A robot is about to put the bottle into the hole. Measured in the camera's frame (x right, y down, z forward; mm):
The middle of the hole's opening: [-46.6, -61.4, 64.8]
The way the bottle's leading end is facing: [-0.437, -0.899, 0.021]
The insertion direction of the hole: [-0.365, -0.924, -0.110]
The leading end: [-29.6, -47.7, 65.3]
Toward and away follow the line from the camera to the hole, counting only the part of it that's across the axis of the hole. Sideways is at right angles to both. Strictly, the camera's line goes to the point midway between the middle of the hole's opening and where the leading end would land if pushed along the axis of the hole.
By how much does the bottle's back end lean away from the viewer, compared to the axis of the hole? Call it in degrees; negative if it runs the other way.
-8
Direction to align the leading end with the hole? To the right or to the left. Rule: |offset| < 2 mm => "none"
Left
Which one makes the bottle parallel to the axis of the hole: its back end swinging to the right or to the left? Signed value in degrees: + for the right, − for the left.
-3
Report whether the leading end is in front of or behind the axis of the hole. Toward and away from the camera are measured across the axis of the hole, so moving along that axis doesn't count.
In front
